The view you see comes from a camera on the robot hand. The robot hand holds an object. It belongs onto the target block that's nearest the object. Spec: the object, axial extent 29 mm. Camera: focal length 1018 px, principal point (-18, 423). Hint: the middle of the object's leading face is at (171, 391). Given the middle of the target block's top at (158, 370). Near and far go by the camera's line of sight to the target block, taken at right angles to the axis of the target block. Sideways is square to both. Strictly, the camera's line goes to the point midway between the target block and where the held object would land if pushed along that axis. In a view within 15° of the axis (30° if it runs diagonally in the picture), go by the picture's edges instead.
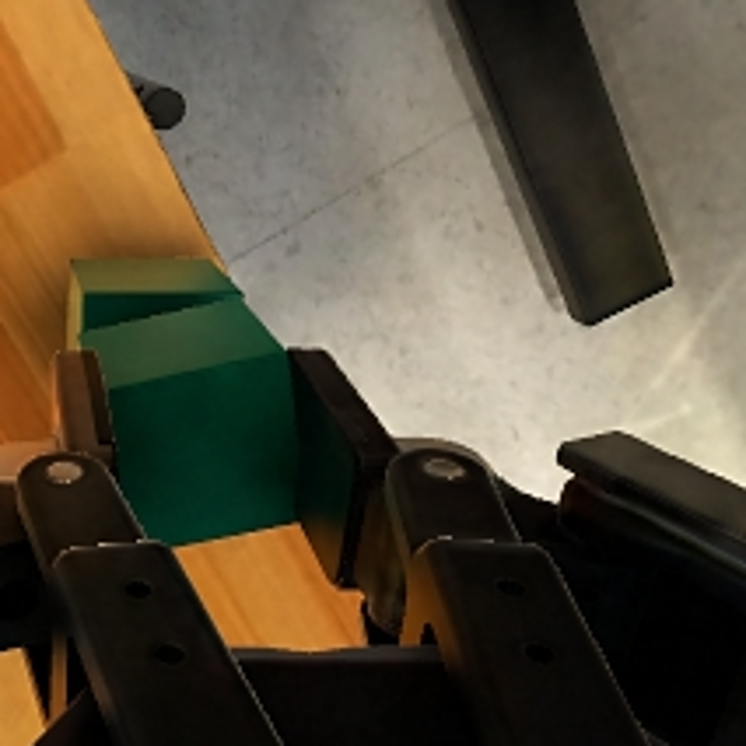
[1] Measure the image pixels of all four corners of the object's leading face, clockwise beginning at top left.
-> (75, 332), (241, 295), (262, 446), (105, 479)
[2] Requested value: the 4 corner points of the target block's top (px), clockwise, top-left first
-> (81, 291), (246, 291), (231, 445), (76, 445)
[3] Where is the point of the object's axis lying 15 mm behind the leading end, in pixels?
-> (186, 423)
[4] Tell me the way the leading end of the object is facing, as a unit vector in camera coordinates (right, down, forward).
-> [0.00, -0.39, 0.92]
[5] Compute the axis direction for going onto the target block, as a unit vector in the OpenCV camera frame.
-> [0.00, -0.37, 0.93]
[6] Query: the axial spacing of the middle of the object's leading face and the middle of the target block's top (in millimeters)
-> 7.1
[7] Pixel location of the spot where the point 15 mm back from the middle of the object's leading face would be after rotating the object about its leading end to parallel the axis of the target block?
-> (186, 422)
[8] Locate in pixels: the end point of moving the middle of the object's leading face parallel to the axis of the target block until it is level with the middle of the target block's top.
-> (164, 377)
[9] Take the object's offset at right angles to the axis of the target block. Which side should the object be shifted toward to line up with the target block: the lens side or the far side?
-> the lens side
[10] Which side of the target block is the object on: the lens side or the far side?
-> the far side
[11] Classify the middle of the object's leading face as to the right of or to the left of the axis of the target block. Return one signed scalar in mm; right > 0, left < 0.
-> +0.3
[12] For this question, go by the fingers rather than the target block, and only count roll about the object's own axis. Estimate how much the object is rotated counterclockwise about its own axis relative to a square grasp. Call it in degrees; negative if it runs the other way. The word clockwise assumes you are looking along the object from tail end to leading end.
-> +12
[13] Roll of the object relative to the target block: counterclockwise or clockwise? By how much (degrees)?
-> 13° counterclockwise
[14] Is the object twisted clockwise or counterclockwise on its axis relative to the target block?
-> counterclockwise
